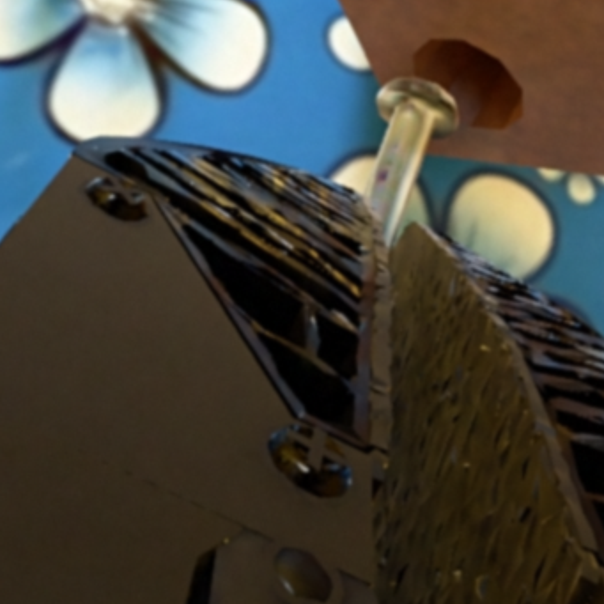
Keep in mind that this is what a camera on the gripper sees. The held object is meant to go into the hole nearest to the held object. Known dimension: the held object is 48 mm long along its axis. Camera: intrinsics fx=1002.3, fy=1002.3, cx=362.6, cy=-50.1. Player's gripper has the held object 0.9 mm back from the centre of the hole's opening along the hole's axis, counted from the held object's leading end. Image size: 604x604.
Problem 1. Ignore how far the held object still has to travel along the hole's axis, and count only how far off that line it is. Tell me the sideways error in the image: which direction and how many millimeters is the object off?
Left, 4 mm

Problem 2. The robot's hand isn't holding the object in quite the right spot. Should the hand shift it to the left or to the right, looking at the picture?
It should shift it to the right.

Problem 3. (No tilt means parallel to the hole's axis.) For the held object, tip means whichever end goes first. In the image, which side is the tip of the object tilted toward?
Left

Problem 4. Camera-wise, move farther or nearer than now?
Nearer

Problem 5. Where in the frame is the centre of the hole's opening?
(467, 85)

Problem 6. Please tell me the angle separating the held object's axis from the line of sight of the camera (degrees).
57°

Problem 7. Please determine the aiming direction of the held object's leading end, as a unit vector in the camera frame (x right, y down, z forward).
[0.32, -0.70, 0.64]

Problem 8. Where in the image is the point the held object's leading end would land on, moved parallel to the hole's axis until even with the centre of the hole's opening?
(425, 90)
